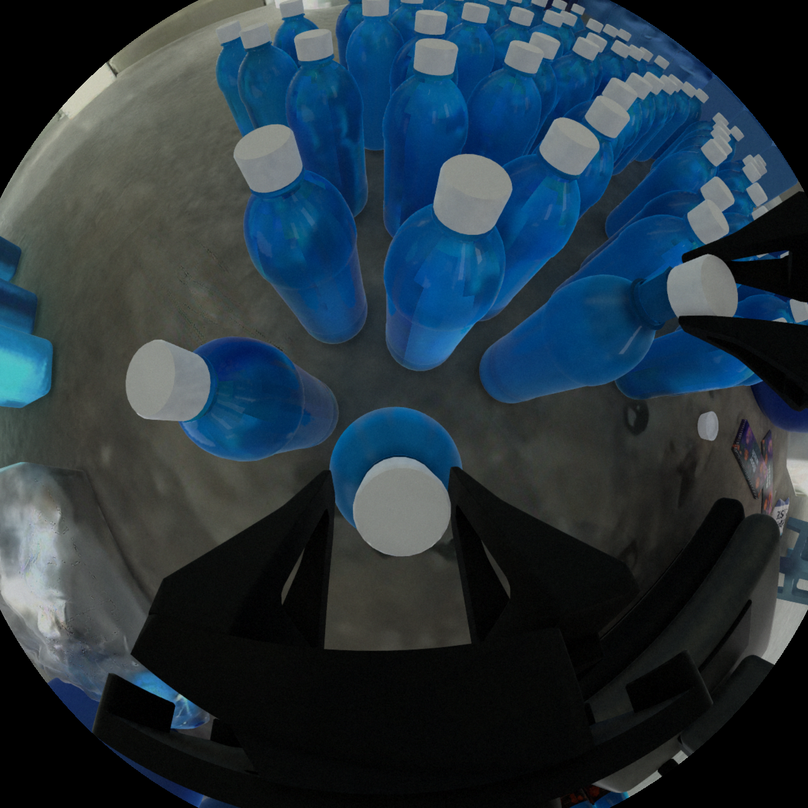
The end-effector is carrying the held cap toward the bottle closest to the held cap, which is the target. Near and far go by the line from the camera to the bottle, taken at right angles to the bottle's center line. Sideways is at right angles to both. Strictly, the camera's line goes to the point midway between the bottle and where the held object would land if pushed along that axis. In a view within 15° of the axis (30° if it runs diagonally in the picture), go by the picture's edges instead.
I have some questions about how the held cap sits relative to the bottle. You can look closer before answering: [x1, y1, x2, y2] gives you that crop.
[620, 250, 740, 370]
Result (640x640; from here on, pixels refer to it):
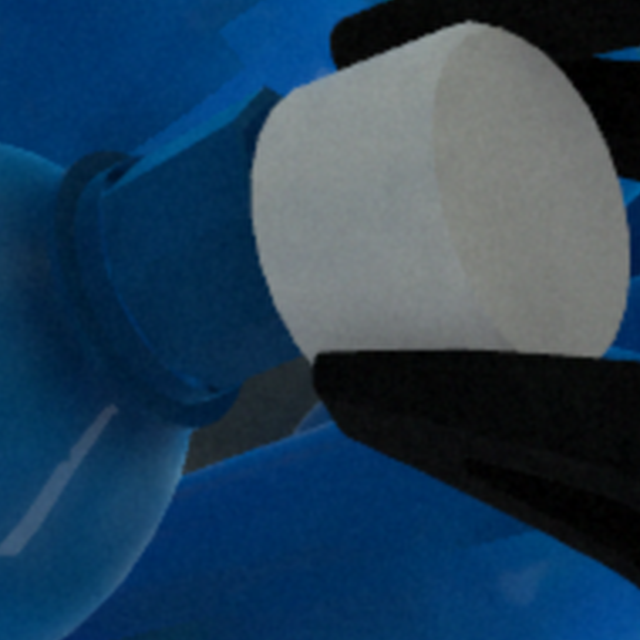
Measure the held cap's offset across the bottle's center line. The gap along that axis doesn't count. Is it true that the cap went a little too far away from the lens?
No
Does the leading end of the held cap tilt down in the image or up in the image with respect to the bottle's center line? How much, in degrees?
up, 6°
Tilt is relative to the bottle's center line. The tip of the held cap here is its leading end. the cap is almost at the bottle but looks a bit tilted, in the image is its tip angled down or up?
its tip is angled up.
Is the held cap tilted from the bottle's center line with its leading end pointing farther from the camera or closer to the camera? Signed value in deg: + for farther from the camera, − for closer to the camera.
+14
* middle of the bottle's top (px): (314, 206)
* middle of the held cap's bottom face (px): (364, 243)
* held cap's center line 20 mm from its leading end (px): (506, 206)
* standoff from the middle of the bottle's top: 7.0 mm
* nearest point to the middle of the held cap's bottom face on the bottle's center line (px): (362, 181)
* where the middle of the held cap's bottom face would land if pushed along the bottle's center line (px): (314, 266)
